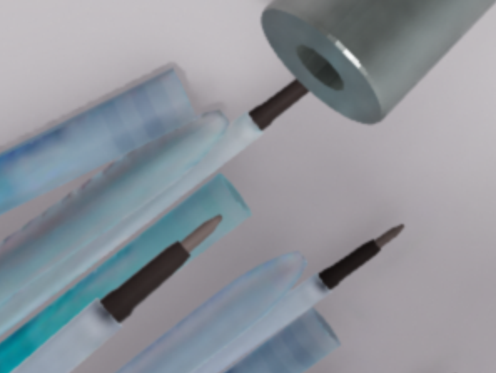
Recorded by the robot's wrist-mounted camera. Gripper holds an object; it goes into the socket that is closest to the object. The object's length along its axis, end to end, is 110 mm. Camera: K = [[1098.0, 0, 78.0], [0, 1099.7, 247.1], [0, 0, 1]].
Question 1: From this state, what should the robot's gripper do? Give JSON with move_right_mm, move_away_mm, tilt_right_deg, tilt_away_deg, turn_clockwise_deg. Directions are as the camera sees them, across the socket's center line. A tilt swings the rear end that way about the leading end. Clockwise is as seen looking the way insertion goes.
{"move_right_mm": -4.6, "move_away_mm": 0.3, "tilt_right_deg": 5, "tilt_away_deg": -7, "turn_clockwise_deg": 0}
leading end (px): [221, 215]
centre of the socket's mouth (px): [319, 67]
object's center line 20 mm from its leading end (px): [115, 307]
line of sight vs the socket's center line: 72 degrees
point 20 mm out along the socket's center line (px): [223, 167]
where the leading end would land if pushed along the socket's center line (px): [343, 89]
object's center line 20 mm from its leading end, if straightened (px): [123, 317]
